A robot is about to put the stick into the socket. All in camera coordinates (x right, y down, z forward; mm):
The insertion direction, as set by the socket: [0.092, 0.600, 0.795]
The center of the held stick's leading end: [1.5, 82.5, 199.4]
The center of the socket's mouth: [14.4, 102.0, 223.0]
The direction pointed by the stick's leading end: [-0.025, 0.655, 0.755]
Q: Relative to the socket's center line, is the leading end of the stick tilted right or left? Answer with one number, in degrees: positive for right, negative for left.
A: -7

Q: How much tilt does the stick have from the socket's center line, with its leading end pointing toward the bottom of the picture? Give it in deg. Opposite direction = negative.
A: 4

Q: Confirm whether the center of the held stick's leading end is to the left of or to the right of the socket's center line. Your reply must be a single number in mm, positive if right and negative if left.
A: -10.1

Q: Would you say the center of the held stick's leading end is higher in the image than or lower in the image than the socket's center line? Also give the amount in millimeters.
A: 1.4 mm higher
